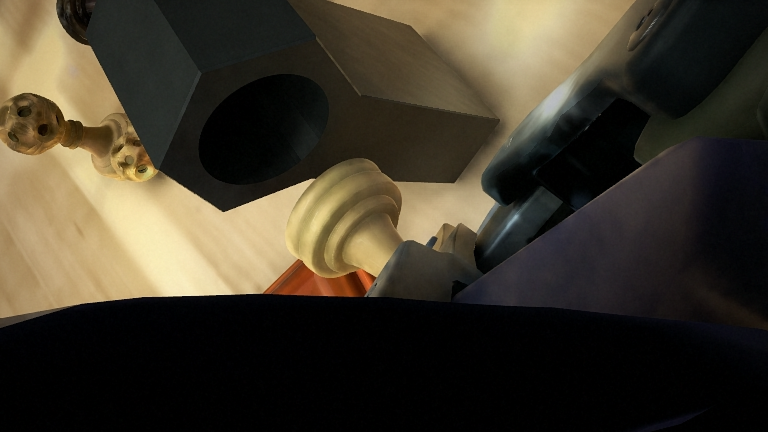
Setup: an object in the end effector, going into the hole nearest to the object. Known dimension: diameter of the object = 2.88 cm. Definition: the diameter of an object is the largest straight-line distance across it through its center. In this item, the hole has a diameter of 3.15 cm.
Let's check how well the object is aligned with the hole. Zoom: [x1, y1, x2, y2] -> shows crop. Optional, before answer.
[140, 0, 490, 350]
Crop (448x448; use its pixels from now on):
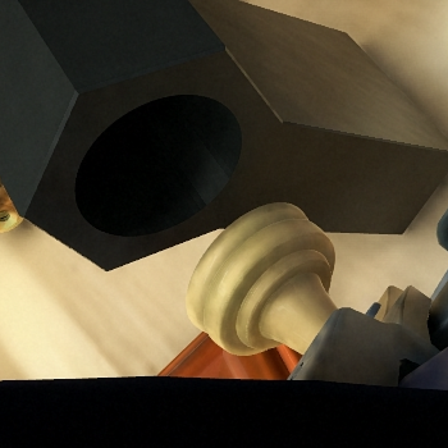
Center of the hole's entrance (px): (161, 169)
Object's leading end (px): (248, 267)
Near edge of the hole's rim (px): (123, 115)
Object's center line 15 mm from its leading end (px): (301, 315)
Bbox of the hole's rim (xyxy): [75, 94, 241, 236]
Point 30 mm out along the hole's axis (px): (243, 291)
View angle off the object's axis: 57.3°
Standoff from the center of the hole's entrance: 14.7 mm
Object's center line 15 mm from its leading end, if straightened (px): (288, 326)
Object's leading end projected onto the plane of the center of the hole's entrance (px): (211, 214)
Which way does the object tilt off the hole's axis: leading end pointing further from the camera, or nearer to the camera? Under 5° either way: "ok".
ok
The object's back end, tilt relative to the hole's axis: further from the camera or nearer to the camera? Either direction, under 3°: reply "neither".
neither
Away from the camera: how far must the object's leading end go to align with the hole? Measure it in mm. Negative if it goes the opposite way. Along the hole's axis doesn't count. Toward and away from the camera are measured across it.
-18.8
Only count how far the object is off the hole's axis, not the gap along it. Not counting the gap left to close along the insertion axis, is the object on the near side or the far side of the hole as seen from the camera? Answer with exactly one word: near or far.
far
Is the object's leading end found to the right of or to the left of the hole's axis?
Right
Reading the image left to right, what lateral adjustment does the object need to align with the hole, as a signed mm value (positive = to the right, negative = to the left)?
-2.8 mm
